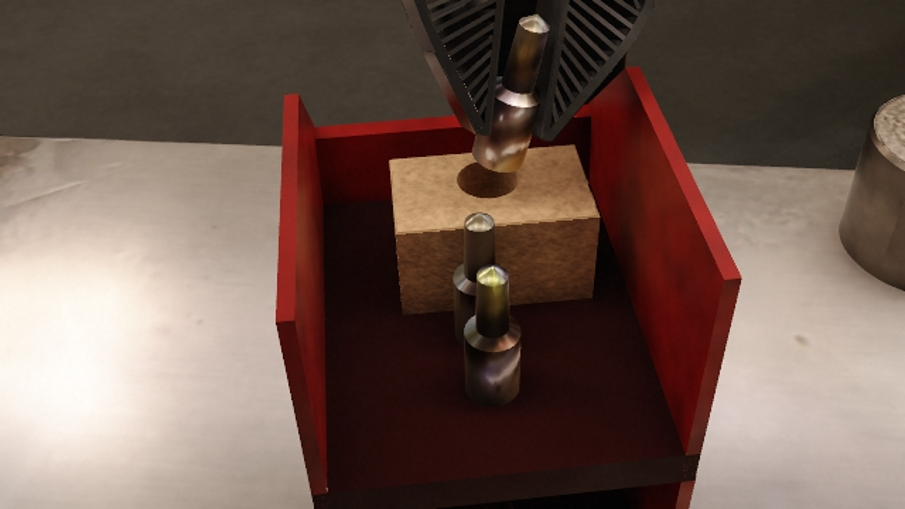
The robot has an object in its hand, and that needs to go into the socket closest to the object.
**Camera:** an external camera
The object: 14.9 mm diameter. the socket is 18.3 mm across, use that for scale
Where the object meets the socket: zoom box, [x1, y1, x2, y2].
[360, 0, 720, 360]
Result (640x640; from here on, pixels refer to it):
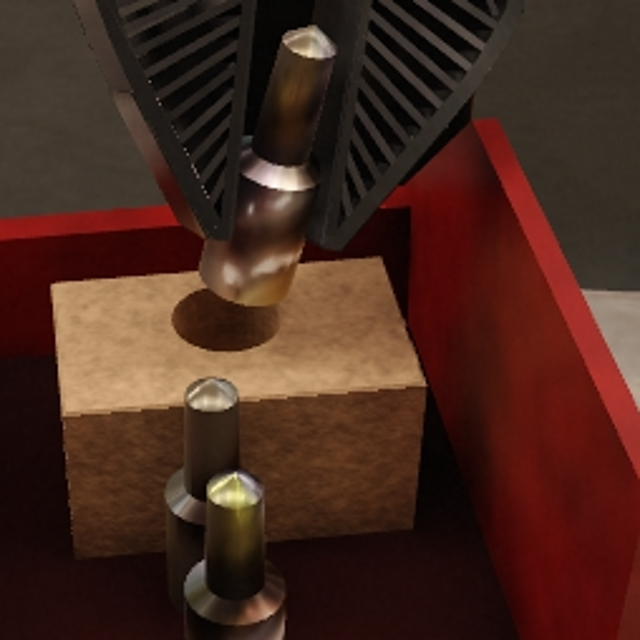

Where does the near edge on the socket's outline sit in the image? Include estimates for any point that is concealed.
[226, 352]

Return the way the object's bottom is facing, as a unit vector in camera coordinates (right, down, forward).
[-0.19, 0.74, 0.64]

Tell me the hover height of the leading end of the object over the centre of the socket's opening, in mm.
12.3 mm

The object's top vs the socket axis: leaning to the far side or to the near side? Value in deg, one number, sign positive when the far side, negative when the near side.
1

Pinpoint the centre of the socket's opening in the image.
[226, 318]

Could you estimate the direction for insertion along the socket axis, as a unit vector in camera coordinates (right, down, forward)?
[0.03, 0.75, 0.66]

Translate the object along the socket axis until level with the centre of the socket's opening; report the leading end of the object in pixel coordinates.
[244, 338]

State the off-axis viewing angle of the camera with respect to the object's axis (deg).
56°

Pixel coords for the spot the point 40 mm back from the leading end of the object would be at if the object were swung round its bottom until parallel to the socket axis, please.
[246, 51]

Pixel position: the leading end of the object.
[244, 277]

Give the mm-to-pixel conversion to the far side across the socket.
3.6

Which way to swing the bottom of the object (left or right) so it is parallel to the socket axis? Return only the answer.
Right

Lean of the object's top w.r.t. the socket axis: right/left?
Right

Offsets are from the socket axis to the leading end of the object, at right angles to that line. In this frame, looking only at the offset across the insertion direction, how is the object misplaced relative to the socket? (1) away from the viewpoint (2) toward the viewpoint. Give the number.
2

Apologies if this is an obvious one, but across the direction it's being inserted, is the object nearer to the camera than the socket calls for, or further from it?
nearer
